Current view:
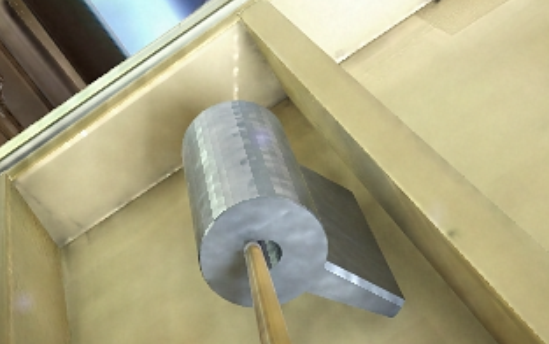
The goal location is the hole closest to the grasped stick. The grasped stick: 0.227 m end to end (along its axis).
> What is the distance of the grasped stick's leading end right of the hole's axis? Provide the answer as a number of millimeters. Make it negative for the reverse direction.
-2

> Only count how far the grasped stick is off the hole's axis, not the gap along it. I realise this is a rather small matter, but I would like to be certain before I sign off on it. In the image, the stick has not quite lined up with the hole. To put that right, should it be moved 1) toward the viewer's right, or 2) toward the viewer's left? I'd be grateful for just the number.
1

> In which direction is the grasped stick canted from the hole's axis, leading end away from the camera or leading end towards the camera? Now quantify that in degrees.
1° away

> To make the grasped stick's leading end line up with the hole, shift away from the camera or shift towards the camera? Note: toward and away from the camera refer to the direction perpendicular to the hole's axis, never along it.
away

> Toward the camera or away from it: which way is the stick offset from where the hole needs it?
Toward

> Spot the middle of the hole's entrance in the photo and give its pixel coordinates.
[264, 255]

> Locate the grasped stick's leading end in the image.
[252, 249]

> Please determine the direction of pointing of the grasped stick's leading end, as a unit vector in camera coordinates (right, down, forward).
[-0.09, -0.45, 0.89]

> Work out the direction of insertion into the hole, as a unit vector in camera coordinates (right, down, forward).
[-0.10, -0.46, 0.88]

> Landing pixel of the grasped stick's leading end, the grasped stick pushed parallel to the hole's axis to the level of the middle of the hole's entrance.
[250, 241]

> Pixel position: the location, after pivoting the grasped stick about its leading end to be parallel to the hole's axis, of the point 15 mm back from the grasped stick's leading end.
[264, 294]

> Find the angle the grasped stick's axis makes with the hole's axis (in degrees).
1

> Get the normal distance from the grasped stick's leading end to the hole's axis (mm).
4
